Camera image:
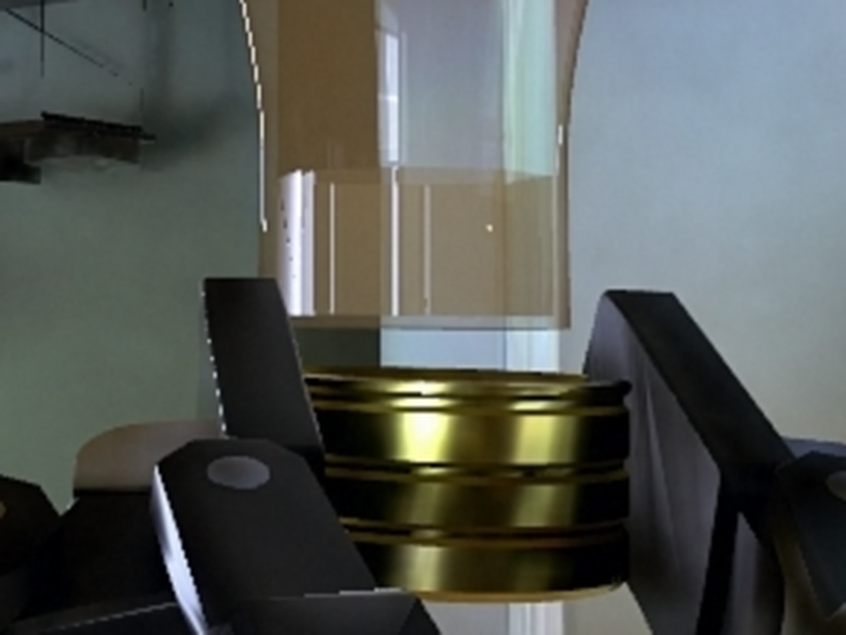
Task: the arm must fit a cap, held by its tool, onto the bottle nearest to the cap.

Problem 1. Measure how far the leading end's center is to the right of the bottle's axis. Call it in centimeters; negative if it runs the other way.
0.31
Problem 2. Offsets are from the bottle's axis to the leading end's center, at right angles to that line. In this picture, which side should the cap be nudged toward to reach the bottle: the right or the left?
It should be nudged toward the left.
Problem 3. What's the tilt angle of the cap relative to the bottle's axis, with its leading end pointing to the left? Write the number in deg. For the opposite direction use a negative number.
-1
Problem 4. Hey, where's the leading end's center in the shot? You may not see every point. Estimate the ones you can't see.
(444, 373)
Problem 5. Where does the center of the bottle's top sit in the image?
(412, 327)
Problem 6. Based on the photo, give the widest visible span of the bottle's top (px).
311 px
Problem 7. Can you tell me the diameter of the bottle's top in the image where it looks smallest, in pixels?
5 px
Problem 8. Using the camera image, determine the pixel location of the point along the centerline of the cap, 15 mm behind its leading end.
(443, 534)
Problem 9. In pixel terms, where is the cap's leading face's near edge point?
(446, 381)
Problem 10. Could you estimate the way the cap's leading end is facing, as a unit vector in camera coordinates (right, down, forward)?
[0.02, -1.00, 0.10]
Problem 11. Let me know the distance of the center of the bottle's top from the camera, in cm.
18.0 cm
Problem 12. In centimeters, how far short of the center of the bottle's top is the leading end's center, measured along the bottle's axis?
0.42 cm
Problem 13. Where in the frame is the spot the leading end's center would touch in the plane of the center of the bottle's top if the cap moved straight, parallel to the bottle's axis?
(444, 329)
